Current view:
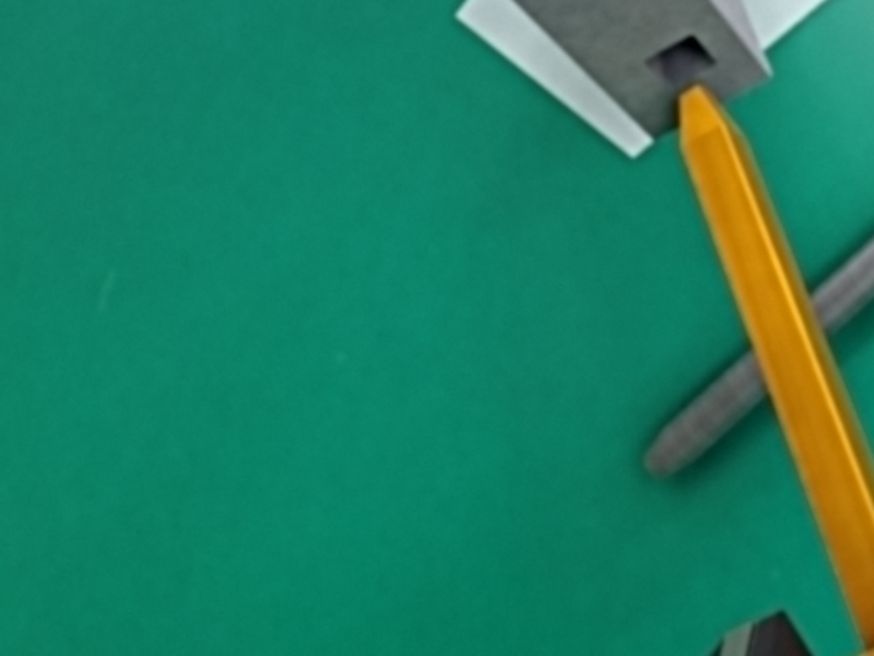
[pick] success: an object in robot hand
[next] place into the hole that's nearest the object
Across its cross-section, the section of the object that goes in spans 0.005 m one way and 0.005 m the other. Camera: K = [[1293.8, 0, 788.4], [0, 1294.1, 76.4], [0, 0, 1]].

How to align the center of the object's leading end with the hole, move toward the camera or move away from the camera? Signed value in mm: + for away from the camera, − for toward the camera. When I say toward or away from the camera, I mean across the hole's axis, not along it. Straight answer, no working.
-2

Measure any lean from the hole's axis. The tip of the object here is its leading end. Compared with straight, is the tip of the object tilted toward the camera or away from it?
The tip is tilted 8° toward the camera.

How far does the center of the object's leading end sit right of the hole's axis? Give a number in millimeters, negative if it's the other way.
0

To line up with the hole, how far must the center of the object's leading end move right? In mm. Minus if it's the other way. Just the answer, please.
0

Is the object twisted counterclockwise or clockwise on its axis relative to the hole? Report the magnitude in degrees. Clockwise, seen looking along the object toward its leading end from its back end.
Counterclockwise, 5 deg

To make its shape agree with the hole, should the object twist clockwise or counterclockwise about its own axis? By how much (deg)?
Clockwise, 5 deg

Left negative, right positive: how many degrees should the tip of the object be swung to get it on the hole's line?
2°

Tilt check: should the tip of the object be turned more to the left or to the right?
right

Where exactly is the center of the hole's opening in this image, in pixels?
(680, 62)

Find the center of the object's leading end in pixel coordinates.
(694, 93)

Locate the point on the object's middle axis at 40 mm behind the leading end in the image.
(840, 475)

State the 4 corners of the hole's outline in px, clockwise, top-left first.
(642, 61), (692, 33), (717, 63), (668, 89)

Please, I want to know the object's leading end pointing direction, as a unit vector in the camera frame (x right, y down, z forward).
[-0.34, -0.80, 0.50]

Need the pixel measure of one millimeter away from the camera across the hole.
6.5

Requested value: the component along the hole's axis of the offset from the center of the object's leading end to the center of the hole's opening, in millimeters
3 mm

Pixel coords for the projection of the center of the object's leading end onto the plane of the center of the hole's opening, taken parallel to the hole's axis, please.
(687, 73)
